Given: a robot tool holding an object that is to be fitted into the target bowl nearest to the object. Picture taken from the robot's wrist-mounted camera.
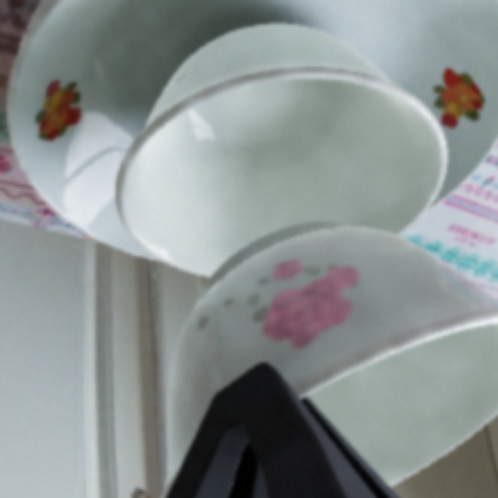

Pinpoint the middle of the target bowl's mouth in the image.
[285, 195]
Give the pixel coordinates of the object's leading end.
[283, 286]
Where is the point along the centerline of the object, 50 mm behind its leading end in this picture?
[360, 435]
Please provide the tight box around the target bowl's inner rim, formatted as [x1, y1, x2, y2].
[127, 80, 439, 277]
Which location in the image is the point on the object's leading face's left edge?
[197, 322]
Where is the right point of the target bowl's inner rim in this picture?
[439, 171]
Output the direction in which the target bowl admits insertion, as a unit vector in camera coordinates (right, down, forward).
[-0.11, -0.82, 0.56]
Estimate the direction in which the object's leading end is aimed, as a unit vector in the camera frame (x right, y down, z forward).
[-0.37, -0.72, 0.58]
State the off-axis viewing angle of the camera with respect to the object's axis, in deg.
59.3 deg
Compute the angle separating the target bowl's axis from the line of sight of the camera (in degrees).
53.4 deg
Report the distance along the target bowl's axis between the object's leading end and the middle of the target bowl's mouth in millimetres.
35.7 mm
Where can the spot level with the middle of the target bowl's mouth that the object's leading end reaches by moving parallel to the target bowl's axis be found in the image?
[268, 188]
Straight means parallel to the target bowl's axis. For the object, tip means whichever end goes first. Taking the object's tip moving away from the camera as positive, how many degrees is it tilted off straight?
2.5°
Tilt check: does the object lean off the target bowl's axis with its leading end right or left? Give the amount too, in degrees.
Left, 15.7 deg
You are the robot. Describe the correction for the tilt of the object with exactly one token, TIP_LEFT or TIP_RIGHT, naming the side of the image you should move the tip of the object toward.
TIP_RIGHT
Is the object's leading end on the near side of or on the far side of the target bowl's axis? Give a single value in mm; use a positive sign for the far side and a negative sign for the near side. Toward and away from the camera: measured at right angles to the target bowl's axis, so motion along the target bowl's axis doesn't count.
-5.1
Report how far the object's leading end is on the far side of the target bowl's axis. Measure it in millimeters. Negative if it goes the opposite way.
-5.1
